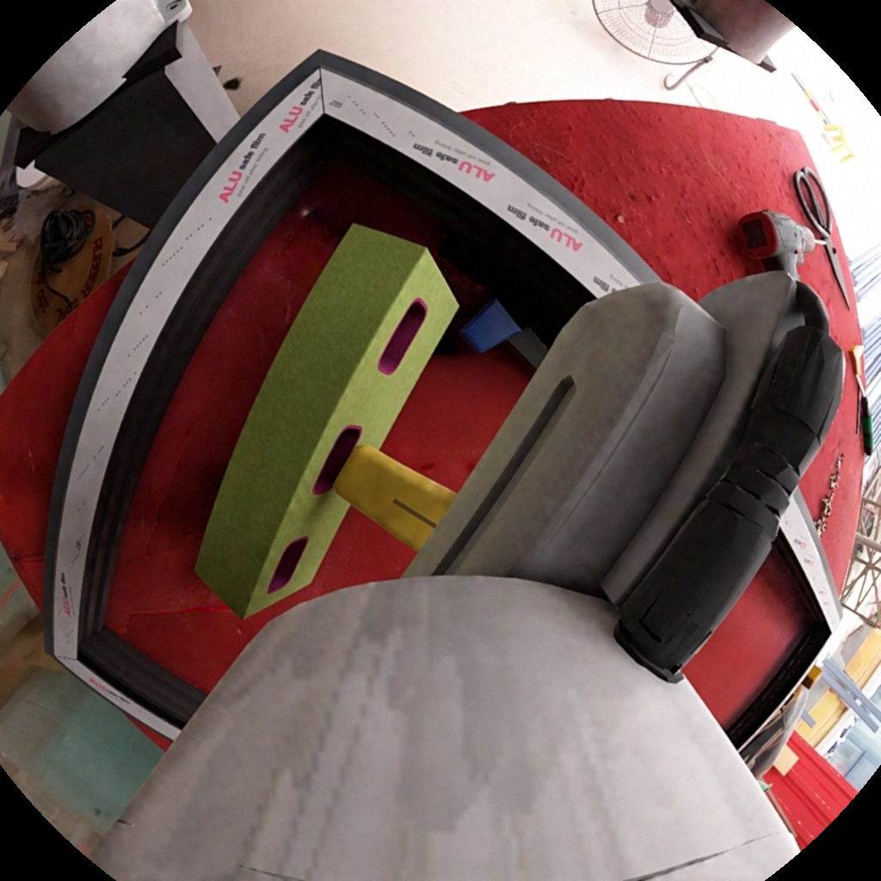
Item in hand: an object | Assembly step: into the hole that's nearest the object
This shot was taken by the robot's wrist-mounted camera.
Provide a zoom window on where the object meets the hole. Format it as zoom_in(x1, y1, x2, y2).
zoom_in(280, 380, 490, 590)
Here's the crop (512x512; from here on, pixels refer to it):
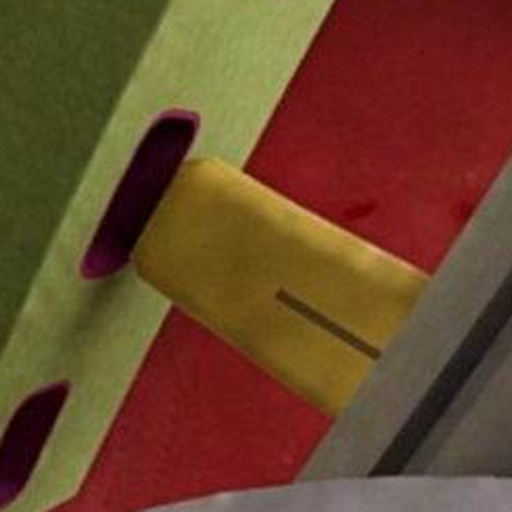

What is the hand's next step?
Tilt the object's tail end 12 degrees toward the camera, pivoting on its leading end. Twist it 6 degrees counterclockwise, as seen from its tail end. Shift the object 2.6 mm toward the camera. Then push it straight in.

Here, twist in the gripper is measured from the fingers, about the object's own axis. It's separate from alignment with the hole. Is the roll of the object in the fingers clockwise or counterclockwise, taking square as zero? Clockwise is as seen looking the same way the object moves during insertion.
clockwise

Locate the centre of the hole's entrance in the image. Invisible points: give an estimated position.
(140, 195)

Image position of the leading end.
(162, 207)

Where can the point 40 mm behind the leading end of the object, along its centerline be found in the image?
(339, 321)

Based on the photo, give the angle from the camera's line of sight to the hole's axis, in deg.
66 degrees

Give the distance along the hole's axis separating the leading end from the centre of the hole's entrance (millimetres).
4.0 mm

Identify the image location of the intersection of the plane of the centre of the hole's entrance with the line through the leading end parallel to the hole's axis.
(146, 196)
